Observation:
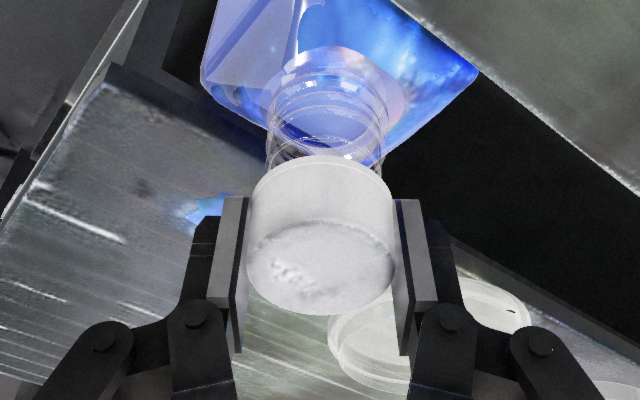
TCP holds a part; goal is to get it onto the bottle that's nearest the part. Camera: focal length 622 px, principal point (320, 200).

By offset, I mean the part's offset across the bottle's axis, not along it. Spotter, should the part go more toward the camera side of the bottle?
Yes
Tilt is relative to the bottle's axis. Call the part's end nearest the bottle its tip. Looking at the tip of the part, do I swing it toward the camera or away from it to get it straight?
Toward
